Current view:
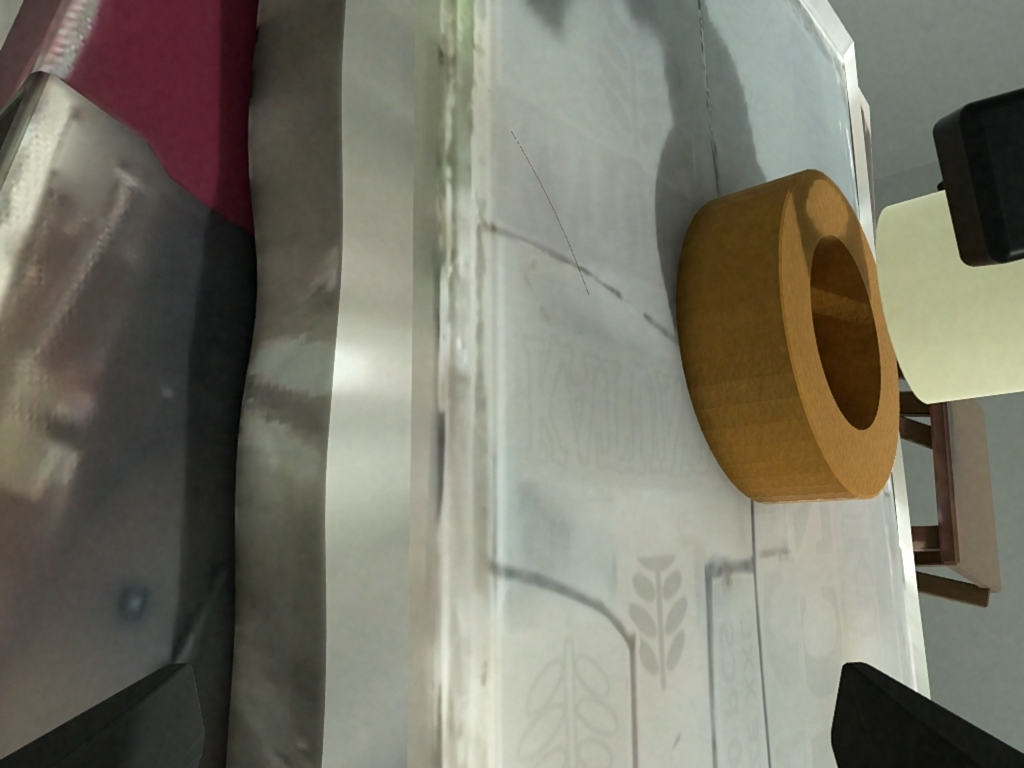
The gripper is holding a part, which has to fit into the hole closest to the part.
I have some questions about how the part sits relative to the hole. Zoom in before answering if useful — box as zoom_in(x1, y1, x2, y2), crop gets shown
zoom_in(584, 150, 1024, 590)
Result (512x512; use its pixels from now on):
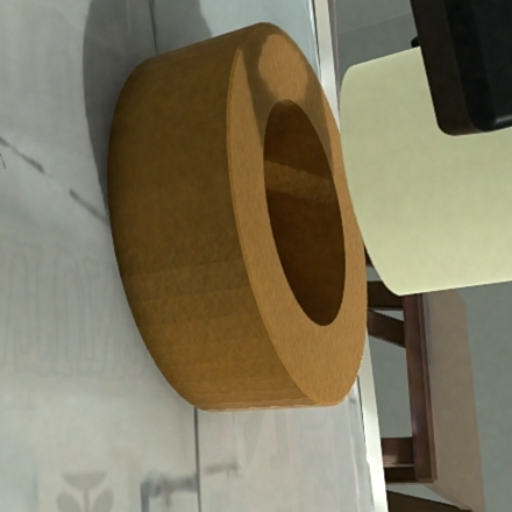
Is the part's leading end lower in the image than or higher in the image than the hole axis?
Higher
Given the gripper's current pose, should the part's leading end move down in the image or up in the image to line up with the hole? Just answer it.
Down
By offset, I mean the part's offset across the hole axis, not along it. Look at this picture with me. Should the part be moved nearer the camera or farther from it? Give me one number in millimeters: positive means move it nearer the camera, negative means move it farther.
+5.6 mm
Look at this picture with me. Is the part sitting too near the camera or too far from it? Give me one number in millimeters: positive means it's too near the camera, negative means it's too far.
-5.6 mm
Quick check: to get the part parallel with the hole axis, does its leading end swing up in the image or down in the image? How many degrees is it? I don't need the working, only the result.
Up, 0.8°
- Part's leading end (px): [378, 180]
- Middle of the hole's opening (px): [307, 211]
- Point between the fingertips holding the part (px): [427, 60]
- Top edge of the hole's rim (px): [286, 98]
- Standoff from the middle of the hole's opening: 2.48 cm
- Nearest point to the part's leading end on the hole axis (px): [378, 198]
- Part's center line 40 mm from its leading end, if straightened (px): [506, 155]
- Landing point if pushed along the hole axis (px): [308, 193]
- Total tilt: 0.9°
